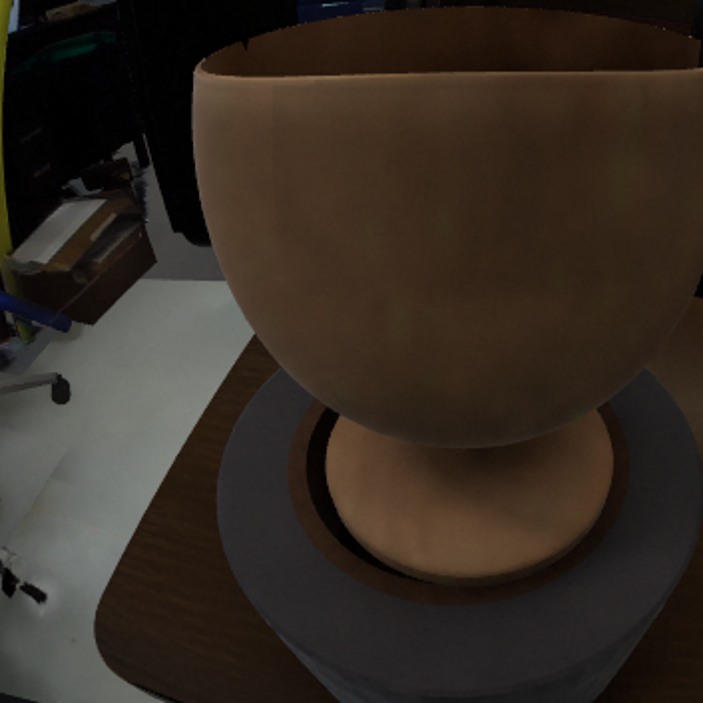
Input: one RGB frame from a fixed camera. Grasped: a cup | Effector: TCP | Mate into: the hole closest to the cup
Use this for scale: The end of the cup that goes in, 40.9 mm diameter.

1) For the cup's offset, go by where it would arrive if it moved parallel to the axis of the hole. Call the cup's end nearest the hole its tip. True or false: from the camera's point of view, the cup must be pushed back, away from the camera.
True
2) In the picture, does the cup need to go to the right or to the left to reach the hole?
It needs to go to the left.
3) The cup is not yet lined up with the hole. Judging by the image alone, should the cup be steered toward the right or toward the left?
Toward the left
